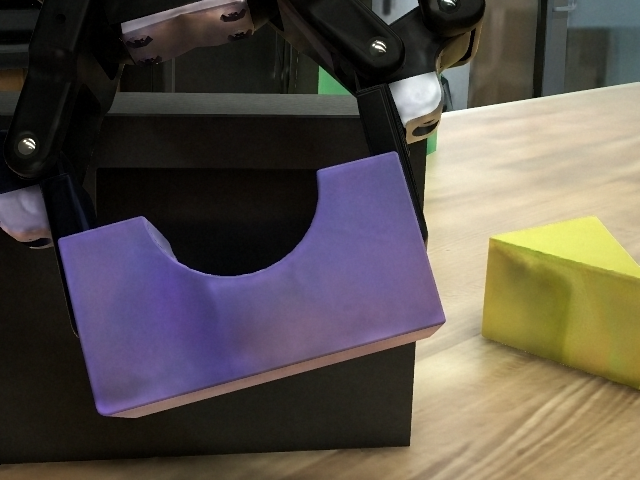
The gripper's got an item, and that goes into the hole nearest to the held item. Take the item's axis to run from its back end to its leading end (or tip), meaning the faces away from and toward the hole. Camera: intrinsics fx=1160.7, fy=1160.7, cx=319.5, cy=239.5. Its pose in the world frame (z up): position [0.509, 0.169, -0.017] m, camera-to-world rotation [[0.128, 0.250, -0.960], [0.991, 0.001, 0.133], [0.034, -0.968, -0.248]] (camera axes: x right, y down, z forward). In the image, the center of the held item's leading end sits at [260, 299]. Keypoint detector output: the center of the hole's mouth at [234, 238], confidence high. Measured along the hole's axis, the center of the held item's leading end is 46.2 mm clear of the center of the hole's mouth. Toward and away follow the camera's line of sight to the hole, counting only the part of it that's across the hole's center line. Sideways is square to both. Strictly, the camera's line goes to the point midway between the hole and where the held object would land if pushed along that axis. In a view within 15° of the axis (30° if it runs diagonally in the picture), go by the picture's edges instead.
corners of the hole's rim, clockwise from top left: [94, 167], [372, 167], [365, 304], [96, 310]
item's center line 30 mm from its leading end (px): [249, 285]
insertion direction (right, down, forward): [-0.17, -0.25, 0.95]
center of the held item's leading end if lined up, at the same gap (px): [254, 285]
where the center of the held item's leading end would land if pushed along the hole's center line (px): [239, 250]

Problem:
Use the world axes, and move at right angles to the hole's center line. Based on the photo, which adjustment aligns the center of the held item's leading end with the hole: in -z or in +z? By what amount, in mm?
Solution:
+z, 3.4 mm

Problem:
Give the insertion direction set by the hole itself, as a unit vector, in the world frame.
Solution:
[-1.00, -0.05, 0.00]

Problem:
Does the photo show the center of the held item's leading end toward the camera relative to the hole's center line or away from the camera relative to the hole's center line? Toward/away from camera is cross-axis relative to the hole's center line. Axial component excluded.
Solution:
away

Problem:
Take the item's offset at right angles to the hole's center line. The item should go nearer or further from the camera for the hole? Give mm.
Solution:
Nearer, 3.7 mm.

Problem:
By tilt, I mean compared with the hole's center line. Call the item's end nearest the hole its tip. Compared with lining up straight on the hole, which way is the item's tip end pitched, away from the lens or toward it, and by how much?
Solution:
Away from the lens, 26.0°

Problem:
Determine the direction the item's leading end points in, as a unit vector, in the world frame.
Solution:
[-0.91, 0.16, -0.39]

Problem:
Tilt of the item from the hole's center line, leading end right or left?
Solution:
right

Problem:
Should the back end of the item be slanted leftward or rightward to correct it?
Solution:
It should be slanted rightward.

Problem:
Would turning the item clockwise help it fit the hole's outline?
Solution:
Yes.

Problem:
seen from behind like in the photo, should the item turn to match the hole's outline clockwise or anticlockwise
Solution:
clockwise
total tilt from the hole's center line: 26.1 degrees
